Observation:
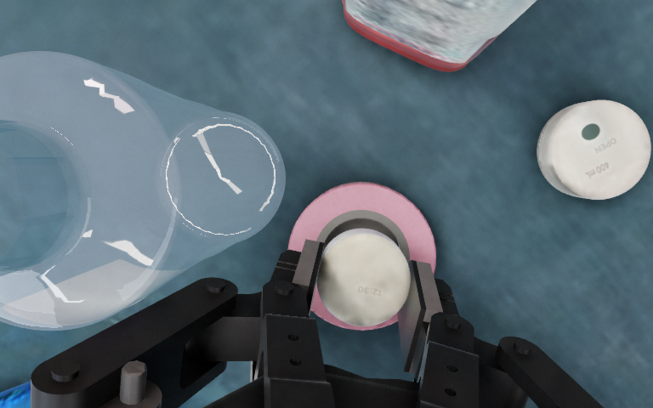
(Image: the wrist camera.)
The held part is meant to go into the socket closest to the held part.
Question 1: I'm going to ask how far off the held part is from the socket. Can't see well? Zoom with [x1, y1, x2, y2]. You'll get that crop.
[270, 180, 460, 370]
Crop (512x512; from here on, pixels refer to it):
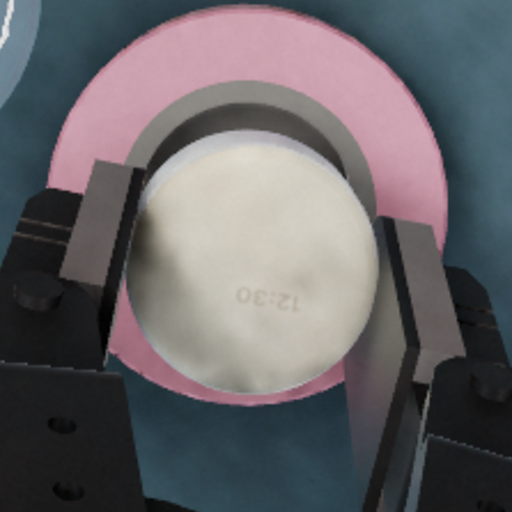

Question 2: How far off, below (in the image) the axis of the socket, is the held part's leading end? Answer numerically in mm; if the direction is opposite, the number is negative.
0

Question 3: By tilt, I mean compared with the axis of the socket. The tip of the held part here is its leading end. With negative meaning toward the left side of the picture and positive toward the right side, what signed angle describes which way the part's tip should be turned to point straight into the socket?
+2.5°

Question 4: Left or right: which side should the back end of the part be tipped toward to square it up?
Left

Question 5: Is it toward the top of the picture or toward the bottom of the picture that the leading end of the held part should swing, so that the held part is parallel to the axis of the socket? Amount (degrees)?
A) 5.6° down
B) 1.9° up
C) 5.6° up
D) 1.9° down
B

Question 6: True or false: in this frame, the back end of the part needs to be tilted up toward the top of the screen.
False

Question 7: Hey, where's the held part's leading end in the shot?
[246, 246]

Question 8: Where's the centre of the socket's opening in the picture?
[245, 209]

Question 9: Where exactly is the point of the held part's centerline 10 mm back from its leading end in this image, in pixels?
[250, 259]

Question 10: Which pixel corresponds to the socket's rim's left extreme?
[138, 208]

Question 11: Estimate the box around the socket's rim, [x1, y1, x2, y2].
[138, 102, 353, 315]

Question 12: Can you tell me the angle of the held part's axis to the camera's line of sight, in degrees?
9.8

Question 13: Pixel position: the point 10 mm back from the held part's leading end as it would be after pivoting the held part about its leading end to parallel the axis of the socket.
[246, 261]
